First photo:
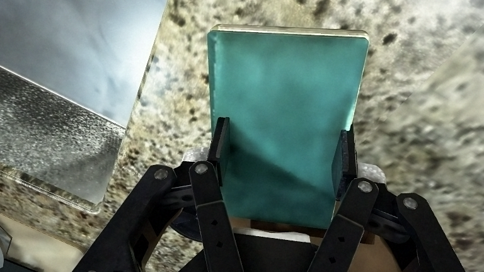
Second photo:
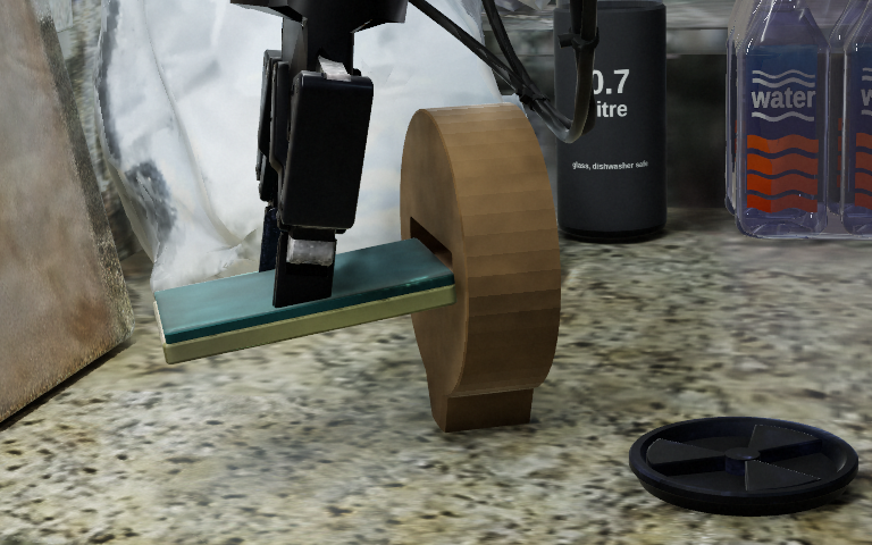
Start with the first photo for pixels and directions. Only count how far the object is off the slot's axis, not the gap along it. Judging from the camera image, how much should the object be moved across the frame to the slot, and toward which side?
24.6 mm toward the right
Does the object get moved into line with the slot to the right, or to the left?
right
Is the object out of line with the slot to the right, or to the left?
left
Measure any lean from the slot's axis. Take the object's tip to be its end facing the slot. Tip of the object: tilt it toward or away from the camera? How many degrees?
Away, 6.8°
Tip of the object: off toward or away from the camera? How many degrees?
Toward, 6.8°
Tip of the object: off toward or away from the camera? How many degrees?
Toward, 6.8°
